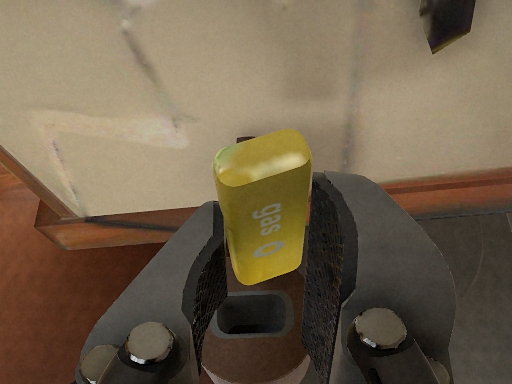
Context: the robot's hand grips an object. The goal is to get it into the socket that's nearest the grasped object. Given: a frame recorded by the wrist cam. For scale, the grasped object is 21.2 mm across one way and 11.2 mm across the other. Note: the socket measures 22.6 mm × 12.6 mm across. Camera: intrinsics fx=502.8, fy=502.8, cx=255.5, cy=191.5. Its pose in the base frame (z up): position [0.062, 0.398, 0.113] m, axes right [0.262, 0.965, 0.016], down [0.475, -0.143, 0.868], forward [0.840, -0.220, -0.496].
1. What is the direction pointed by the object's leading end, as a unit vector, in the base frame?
[0.97, -0.22, 0.00]
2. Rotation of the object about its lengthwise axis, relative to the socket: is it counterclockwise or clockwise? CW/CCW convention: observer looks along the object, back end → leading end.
counterclockwise
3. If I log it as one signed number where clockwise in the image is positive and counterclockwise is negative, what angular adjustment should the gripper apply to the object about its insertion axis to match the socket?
17.9°
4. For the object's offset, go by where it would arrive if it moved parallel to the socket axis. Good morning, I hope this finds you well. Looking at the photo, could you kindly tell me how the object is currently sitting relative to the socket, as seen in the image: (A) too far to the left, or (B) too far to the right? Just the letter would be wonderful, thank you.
B
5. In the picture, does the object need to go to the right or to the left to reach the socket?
It needs to go to the left.
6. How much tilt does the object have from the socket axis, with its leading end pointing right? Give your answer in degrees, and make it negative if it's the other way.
-0.2
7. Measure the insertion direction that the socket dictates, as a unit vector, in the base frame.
[0.98, -0.22, 0.00]
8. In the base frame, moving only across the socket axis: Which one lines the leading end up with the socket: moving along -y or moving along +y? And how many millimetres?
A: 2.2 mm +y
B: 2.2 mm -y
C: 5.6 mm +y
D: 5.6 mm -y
D
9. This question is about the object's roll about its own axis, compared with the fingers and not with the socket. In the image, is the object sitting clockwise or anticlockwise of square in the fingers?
anticlockwise
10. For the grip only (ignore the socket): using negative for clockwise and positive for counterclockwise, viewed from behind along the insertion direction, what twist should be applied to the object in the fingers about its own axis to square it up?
-20.9°
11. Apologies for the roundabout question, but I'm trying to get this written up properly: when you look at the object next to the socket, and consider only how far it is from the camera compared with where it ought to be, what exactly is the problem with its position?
It's too far from the camera
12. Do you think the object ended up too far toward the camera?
No
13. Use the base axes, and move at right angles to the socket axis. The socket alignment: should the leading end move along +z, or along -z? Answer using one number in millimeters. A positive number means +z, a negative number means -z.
+11.7
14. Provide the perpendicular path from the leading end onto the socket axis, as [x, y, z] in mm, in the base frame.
[-1.3, -5.6, 11.7]
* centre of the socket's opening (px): (251, 313)
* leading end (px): (267, 264)
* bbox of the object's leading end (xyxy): [234, 242, 299, 286]
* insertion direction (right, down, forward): [0.04, 0.50, 0.87]
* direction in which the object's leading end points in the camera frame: [0.04, 0.50, 0.87]
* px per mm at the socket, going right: 3.1
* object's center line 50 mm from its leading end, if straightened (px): (262, 182)
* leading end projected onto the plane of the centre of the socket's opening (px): (268, 279)
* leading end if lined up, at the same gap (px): (249, 301)
